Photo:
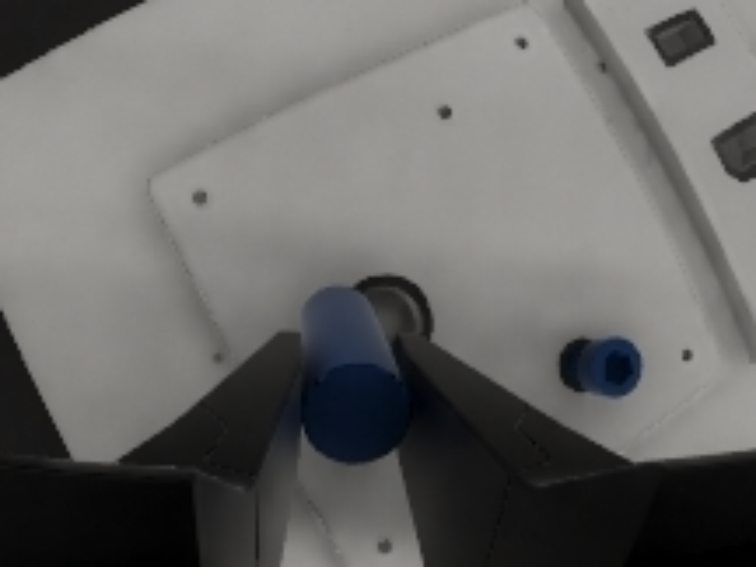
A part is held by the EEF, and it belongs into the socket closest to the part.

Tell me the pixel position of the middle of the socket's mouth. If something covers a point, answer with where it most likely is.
(385, 324)
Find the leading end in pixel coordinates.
(337, 321)
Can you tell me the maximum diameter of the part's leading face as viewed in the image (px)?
75
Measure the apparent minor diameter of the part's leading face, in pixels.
71
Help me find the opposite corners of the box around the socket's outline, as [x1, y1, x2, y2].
[347, 285, 422, 362]
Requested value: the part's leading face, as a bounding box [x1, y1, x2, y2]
[300, 284, 374, 356]
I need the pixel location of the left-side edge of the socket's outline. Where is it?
(346, 324)
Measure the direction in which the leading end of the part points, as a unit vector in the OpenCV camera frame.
[0.02, -0.21, 0.98]
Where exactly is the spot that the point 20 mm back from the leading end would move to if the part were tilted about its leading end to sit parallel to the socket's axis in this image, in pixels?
(346, 316)
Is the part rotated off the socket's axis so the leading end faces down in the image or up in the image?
up
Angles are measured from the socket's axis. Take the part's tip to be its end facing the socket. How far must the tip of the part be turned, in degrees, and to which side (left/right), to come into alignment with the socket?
2 degrees, left
